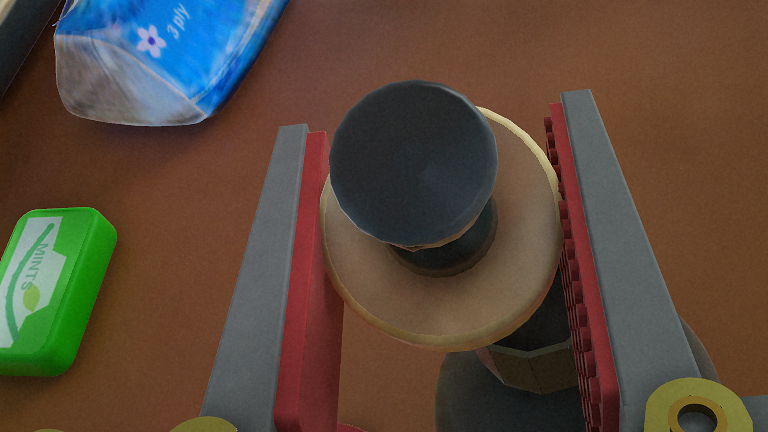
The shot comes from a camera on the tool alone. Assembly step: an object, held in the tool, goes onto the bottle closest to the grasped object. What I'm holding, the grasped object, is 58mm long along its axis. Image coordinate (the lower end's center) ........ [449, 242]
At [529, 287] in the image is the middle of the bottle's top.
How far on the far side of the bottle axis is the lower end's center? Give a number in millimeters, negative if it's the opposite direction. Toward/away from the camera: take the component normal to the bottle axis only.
-6.9
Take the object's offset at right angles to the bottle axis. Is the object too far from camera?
No
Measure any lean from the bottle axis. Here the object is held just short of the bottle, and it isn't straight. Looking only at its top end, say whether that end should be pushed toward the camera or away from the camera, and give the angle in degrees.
Away from the camera, 25°
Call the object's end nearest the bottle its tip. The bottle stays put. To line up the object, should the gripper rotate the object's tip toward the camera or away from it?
Rotate the tip 25° toward the camera.
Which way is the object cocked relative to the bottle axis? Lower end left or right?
Left
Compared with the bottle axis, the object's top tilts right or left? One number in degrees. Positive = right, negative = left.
2
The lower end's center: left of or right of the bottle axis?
Left
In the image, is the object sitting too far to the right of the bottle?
No
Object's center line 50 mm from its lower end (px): [418, 175]
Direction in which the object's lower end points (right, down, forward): [0.14, 0.19, 0.97]
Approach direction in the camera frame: [0.30, 0.54, 0.79]
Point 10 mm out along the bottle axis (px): [520, 262]
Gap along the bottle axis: 35.5 mm
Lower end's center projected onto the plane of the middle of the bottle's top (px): [491, 333]
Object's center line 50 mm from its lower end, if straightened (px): [355, 41]
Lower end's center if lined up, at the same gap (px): [494, 190]
